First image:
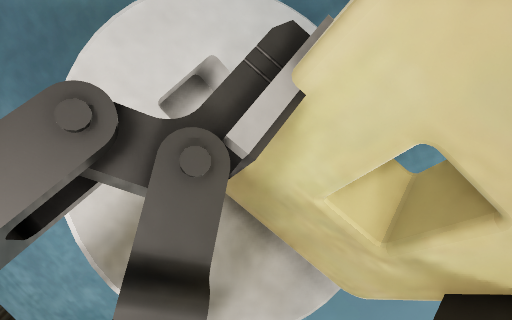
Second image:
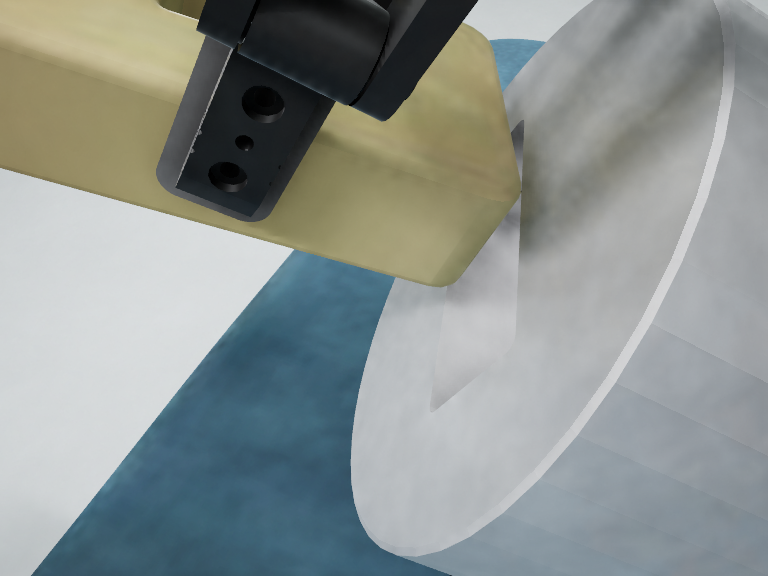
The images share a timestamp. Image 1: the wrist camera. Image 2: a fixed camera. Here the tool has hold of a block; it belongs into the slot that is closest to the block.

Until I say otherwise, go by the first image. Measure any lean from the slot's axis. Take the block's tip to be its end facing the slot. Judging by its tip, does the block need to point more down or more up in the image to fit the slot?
up
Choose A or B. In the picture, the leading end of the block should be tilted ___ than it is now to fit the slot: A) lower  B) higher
B
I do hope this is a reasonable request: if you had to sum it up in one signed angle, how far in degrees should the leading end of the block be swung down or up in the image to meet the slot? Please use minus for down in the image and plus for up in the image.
+9°
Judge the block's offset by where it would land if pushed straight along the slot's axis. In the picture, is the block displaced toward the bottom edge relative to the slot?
Yes
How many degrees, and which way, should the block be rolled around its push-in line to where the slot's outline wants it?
3° clockwise.
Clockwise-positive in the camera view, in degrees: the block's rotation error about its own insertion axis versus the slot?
-3°
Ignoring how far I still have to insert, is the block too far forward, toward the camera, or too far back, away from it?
It's too far back.
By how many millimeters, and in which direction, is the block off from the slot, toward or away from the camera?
10.3 mm away from the camera
